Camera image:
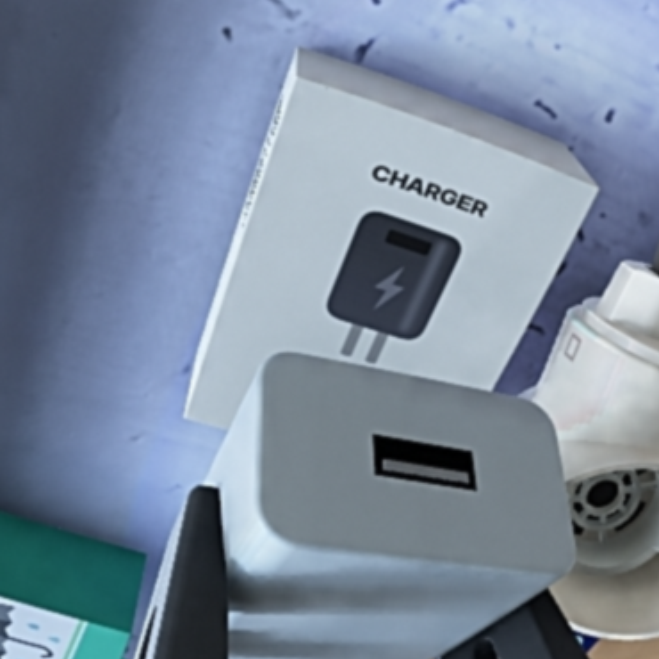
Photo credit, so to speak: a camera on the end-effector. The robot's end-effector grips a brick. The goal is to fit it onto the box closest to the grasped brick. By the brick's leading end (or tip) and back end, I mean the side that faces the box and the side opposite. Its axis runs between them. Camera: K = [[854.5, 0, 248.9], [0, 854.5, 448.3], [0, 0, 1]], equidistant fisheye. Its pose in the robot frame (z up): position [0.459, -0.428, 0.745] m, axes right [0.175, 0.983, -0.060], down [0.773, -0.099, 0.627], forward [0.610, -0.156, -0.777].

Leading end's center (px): [346, 467]
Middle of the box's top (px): [379, 308]
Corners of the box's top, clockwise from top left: [294, 73], [602, 187], [437, 489], [181, 419]
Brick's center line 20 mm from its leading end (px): [350, 600]
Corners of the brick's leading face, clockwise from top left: [269, 344], [545, 400], [396, 548], [184, 520]
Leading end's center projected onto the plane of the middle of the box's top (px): [338, 313]

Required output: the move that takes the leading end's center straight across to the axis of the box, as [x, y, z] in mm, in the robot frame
[0.1, 7.5, 0.0]

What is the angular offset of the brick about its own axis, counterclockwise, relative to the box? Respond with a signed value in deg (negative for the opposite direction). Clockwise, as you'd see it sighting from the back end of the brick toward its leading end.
0

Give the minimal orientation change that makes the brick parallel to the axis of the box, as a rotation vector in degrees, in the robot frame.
[-2, -20, 0]

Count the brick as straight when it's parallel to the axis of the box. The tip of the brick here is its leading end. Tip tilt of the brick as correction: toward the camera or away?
As correction, the tip should be tilted 21° away from the camera.

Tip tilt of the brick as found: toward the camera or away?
As found, the tip is tilted 21° toward the camera.

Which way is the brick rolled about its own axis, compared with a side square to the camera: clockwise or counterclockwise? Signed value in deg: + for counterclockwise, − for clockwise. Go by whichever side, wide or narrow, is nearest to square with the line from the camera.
-22

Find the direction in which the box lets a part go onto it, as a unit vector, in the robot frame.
[0.00, 0.00, -1.00]
